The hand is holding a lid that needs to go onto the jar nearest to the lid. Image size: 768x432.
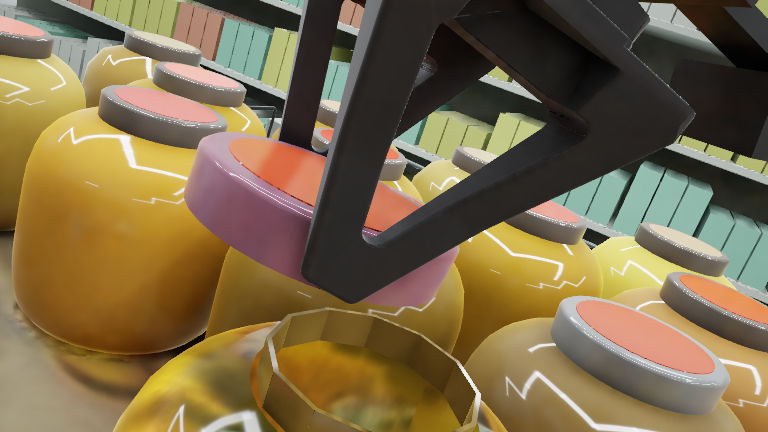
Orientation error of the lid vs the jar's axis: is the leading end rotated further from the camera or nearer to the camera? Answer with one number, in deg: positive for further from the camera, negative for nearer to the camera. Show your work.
If it were straight, the lid would be seen about 70° from end-on
It's seen about 73° from end-on
Its tail end leans 73 - 70 = 3° further from the camera, so its leading end points nearer to the camera
Answer: -3

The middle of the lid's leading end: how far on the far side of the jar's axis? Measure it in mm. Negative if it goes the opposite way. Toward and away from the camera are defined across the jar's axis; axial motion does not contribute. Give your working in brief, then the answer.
Leading end at [315, 235], jar at [375, 366]
Gap along the axis ≈ 29.5 mm
Pushed straight on, it lands at [286, 328]
Its miss has a component of 7.2 px further from the camera
Scale that way ≈ 1.78 px/mm
Offset = 7.2 / 1.78 = 4.0 mm
Answer: 4.0

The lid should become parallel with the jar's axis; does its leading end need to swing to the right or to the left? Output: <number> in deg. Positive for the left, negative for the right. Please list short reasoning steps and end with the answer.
Leading end at [315, 235]
10 mm back along its center line: [330, 202]
If it were straight, that would be at [326, 201]
The difference has a component of 3.6 px to the right
At about 3.76 px/mm, that's 3.6 / 3.76 = 1.0 mm
Its tail end leans asin(1.0 / 10) = 6° that way, so its leading end points to the left
Answer: -6

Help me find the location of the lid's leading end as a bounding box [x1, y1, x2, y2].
[183, 177, 437, 306]

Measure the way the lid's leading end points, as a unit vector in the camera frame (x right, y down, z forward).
[-0.40, 0.89, 0.22]
